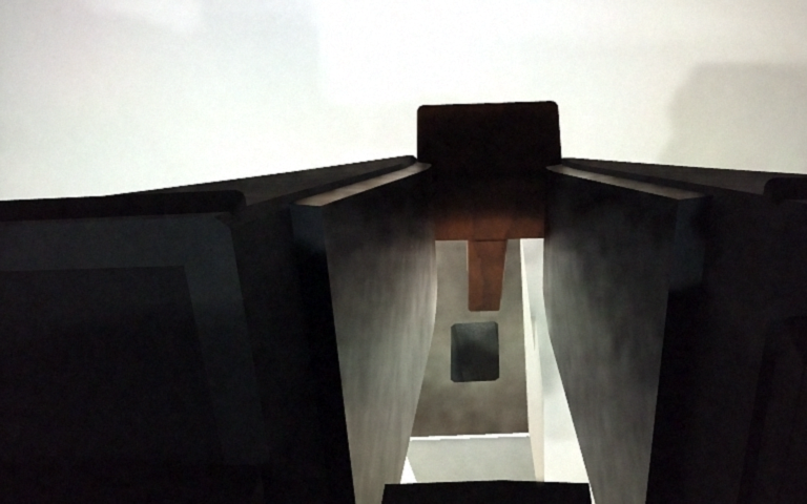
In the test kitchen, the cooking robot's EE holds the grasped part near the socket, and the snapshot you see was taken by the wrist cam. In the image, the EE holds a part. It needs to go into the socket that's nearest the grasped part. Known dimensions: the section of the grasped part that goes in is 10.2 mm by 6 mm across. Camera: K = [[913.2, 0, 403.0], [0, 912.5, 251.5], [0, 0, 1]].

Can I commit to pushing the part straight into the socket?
Not yet. Swing the part's tail end 4° to the left and 16° further from the camera, pivoting on its leading end. Move the part 3.7 mm to the left and 2.5 mm further from the camera. Then guide it straight in.
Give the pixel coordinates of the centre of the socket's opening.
x=474, y=351
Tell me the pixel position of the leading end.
x=483, y=297
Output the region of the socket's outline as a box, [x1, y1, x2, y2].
[450, 321, 499, 382]
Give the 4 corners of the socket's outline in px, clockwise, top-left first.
x=451, y=323, x=498, y=321, x=499, y=380, x=450, y=382
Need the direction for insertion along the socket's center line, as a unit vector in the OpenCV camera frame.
[0.17, 0.61, 0.78]
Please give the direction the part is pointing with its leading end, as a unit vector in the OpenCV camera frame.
[0.07, 0.38, 0.92]
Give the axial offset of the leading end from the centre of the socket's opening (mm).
21.8
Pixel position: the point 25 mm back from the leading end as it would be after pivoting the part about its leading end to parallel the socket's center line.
x=468, y=211
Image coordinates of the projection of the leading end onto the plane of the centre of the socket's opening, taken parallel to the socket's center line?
x=494, y=358
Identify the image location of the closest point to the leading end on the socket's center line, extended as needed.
x=462, y=290
